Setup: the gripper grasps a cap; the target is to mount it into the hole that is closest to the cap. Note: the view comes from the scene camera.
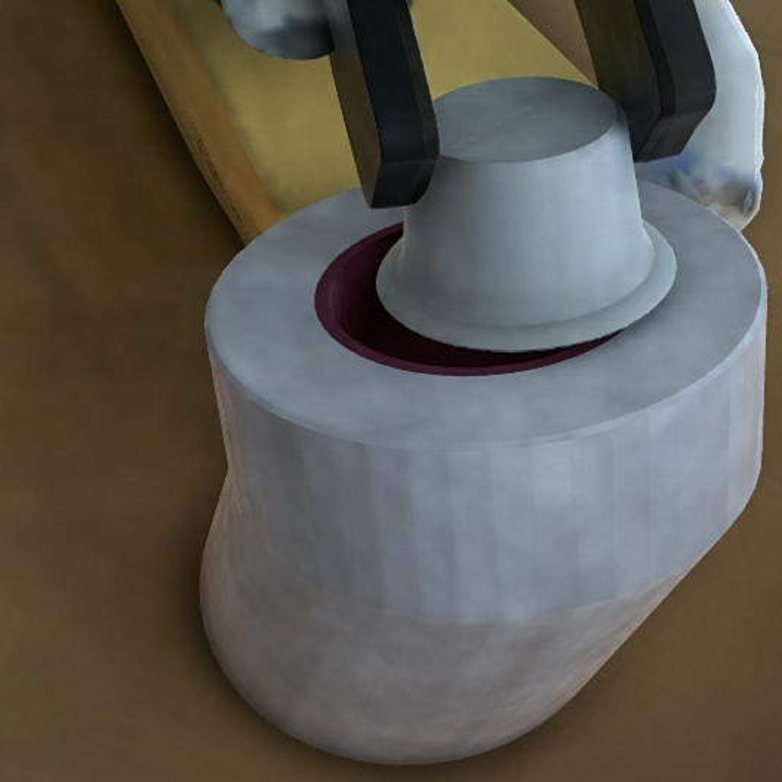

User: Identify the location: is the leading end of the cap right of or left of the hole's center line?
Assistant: right
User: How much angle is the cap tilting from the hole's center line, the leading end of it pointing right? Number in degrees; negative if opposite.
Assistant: 1
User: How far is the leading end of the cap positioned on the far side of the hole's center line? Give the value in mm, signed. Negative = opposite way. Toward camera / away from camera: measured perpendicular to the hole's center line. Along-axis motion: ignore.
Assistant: 0.7
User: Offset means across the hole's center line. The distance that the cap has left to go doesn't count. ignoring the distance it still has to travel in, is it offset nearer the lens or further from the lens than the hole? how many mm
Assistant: further from the lens, 0.7 mm
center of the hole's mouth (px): (480,284)
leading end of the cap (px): (524,273)
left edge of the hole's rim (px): (328,294)
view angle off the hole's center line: 60 degrees
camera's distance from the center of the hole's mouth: 22.0 cm
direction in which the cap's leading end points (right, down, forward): [0.11, 0.84, 0.53]
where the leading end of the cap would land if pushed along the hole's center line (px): (525,278)
